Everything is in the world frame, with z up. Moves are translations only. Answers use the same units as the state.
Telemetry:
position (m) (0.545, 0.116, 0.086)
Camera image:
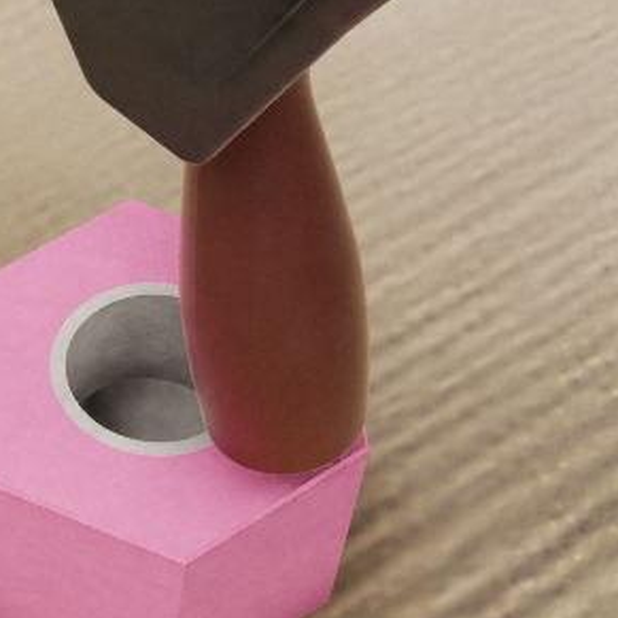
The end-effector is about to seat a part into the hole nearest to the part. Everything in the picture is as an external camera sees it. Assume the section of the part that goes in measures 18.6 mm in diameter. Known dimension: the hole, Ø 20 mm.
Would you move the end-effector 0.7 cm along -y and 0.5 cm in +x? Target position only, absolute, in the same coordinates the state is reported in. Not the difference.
(0.550, 0.109, 0.086)
